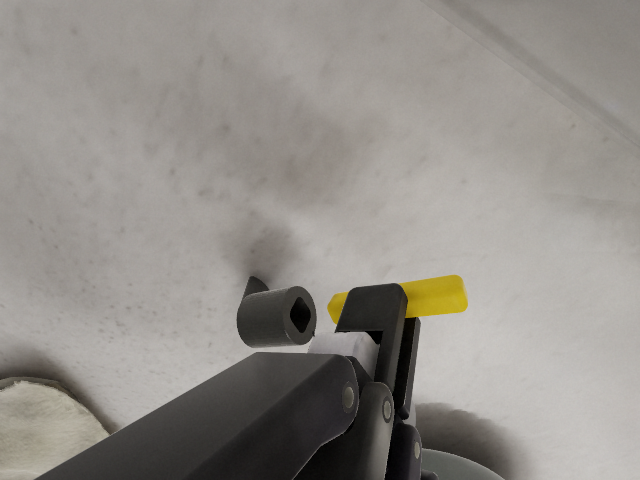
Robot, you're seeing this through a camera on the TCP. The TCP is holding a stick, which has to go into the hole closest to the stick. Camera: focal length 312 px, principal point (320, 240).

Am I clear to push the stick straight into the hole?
No. Twist the stick 8° counterclockwise, as seen from its back end. Then push it straight in.
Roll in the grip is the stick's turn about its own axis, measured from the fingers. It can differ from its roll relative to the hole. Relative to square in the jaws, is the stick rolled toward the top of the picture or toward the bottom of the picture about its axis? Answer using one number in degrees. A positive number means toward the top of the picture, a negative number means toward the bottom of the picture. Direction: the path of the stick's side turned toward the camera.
13
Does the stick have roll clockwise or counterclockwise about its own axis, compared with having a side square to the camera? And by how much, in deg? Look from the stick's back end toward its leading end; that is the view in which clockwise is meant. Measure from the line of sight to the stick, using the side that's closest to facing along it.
34° counterclockwise
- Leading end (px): (332, 309)
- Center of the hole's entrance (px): (300, 314)
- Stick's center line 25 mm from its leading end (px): (388, 302)
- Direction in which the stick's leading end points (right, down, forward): [-0.84, 0.22, 0.49]
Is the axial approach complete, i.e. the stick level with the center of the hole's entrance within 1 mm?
No
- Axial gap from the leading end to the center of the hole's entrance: 16.8 mm
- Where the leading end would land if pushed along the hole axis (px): (300, 313)
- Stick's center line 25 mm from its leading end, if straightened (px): (388, 302)
